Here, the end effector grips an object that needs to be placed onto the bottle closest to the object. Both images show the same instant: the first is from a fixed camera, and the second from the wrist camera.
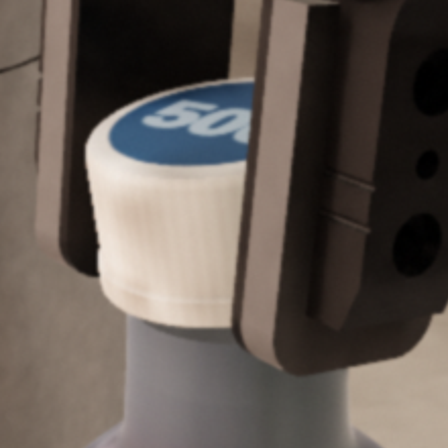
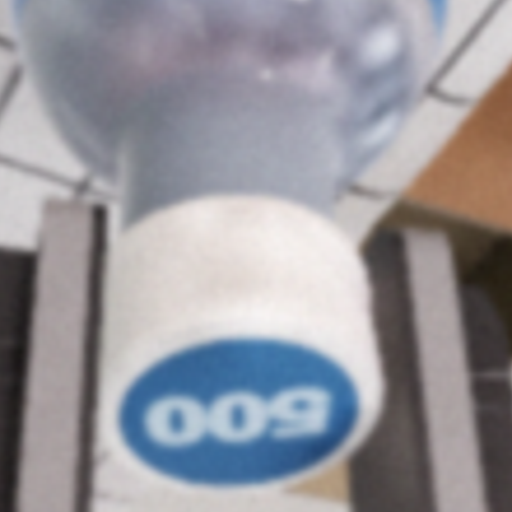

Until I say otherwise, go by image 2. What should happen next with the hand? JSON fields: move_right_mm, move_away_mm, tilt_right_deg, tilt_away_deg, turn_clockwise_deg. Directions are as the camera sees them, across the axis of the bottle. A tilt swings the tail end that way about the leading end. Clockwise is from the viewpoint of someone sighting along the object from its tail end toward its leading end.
{"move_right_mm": -0.1, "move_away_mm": -0.4, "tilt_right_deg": -4, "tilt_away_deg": 6, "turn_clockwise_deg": 0}
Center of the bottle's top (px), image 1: [237, 296]
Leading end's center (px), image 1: [239, 264]
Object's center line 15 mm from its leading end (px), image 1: [224, 139]
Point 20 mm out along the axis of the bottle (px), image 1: [238, 127]
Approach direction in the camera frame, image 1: [0.02, 0.92, 0.39]
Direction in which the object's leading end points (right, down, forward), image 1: [0.15, 0.90, 0.40]
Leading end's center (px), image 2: [227, 298]
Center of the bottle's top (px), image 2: [227, 270]
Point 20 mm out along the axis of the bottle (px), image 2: [226, 418]
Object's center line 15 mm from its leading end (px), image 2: [237, 401]
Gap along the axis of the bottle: 3.7 mm
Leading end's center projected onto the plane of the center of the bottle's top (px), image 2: [227, 272]
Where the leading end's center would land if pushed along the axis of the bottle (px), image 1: [239, 294]
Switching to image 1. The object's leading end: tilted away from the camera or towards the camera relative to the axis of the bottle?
Away
